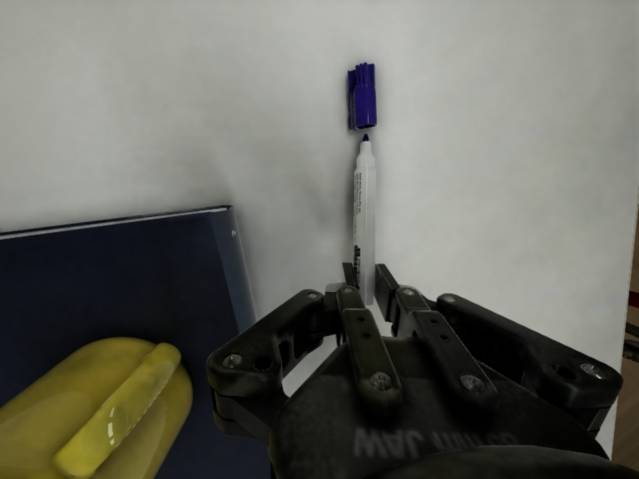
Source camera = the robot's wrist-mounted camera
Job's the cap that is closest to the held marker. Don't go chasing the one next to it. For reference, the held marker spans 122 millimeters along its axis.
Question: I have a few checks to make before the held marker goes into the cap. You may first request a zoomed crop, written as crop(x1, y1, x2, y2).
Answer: crop(320, 100, 420, 200)
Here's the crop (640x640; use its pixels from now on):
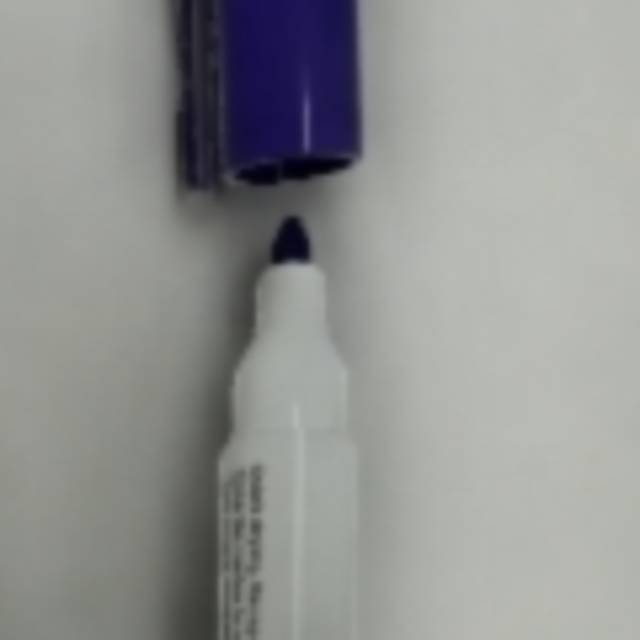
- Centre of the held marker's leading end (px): (291, 217)
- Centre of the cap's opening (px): (292, 169)
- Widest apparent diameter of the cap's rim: 119 px
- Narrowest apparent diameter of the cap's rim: 23 px
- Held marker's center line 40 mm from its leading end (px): (287, 552)
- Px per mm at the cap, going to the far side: 1.7
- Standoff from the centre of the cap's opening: 0.5 cm
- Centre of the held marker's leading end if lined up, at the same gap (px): (294, 216)
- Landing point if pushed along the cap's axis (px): (290, 170)
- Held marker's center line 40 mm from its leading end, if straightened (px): (305, 570)
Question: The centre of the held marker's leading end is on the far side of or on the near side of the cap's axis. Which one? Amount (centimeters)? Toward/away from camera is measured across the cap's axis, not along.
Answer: Can't tell exactly from this view: somewhere between 0.2 cm to the near side and 1.1 cm to the far side. A closer look or another angle would help.
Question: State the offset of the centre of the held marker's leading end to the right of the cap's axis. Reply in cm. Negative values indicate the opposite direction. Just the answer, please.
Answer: 0.0
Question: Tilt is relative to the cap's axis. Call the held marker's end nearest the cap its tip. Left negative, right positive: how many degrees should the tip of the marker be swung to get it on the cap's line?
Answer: -3°
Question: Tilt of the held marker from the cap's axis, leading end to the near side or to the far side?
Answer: Far side
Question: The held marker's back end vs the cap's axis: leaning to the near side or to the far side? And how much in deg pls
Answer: Near side, 22 deg
